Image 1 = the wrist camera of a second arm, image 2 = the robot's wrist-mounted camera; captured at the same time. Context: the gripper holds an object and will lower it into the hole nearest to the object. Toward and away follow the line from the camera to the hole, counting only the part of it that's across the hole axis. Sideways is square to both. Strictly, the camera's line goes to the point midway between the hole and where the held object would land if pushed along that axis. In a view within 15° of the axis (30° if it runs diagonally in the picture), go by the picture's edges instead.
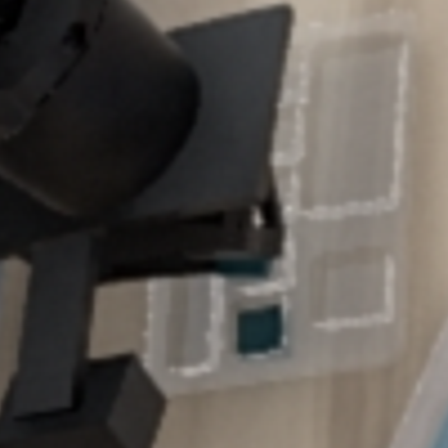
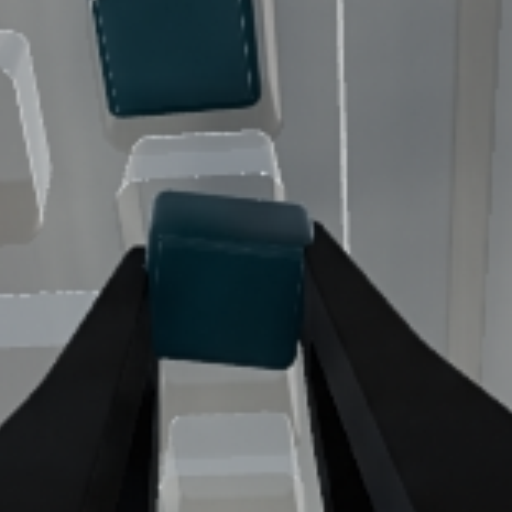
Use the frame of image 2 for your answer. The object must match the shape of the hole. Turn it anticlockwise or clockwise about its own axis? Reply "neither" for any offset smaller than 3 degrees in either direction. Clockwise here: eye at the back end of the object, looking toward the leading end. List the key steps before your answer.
Across its leading end, its midline runs from (149, 245) to (299, 261)
Matched to the hole, that would run from (149, 257) to (300, 249)
So it's rolled about 11° clockwise
So: anticlockwise
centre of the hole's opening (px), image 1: (258, 256)
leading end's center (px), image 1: (252, 256)
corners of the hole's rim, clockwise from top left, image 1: (234, 233), (288, 224), (284, 281), (230, 289)
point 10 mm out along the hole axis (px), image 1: (248, 247)
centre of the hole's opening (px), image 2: (205, 250)
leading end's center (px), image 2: (224, 253)
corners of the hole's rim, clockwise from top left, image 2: (112, 183), (284, 173), (292, 313), (133, 319)
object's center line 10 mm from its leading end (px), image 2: (224, 307)
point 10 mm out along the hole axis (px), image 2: (204, 306)
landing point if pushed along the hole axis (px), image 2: (224, 250)
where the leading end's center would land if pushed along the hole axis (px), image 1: (252, 257)
